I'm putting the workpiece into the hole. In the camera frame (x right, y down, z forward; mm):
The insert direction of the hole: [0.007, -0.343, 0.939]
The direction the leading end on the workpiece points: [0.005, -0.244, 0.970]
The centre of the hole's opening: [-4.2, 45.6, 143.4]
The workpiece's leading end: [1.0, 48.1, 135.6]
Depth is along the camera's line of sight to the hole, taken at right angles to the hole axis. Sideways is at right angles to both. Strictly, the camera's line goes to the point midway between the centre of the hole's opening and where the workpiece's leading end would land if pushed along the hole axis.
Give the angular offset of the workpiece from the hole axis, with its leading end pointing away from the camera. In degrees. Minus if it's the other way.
6

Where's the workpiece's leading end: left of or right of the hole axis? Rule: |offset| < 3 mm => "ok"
right

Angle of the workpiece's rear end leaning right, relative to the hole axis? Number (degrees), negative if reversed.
0
